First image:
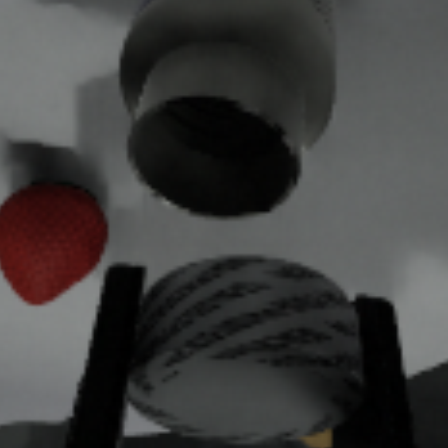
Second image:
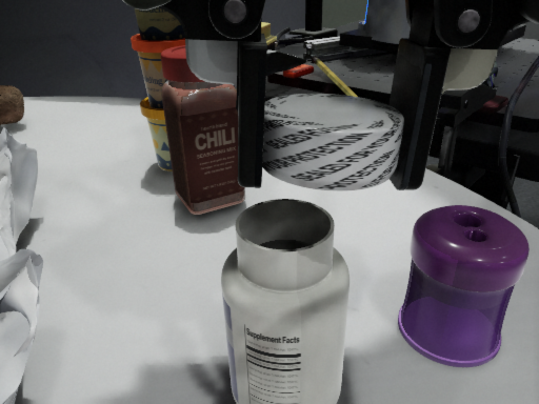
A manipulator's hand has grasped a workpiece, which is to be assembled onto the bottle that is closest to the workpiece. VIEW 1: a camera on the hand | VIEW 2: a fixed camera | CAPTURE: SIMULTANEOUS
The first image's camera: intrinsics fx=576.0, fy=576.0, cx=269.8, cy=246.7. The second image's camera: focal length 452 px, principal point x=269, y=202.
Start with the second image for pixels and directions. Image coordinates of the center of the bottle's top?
x=284, y=222
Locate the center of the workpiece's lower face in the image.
x=325, y=163
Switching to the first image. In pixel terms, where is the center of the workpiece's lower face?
x=247, y=318
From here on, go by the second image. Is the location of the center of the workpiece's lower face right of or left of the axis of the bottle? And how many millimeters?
12.6 mm right
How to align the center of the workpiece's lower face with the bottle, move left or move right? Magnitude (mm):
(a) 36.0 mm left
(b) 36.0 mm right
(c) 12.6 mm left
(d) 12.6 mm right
c
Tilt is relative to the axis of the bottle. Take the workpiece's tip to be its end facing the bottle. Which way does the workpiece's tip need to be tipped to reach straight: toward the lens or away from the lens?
Away from the lens, by 3°.
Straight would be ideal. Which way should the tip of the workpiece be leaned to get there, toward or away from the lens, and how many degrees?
Away from the lens, 3°
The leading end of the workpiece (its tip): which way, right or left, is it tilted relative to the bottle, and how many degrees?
Left, 3°
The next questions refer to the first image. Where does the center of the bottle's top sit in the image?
x=213, y=165
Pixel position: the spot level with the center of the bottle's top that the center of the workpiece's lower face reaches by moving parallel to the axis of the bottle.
x=260, y=209
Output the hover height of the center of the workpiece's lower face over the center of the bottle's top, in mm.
26.1
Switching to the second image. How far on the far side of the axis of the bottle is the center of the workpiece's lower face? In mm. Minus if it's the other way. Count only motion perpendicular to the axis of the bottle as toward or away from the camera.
-8.6
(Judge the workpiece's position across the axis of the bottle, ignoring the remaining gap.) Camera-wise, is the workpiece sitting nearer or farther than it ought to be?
nearer
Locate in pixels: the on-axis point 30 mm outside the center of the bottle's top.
x=283, y=140
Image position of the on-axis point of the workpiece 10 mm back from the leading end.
x=329, y=130
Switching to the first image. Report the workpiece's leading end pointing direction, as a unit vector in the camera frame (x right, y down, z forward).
[0.01, -0.78, 0.62]
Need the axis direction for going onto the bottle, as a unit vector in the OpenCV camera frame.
[0.08, -0.80, 0.59]
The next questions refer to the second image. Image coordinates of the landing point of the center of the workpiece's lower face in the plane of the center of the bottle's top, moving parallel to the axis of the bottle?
x=322, y=237
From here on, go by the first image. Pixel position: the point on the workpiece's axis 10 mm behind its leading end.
x=245, y=368
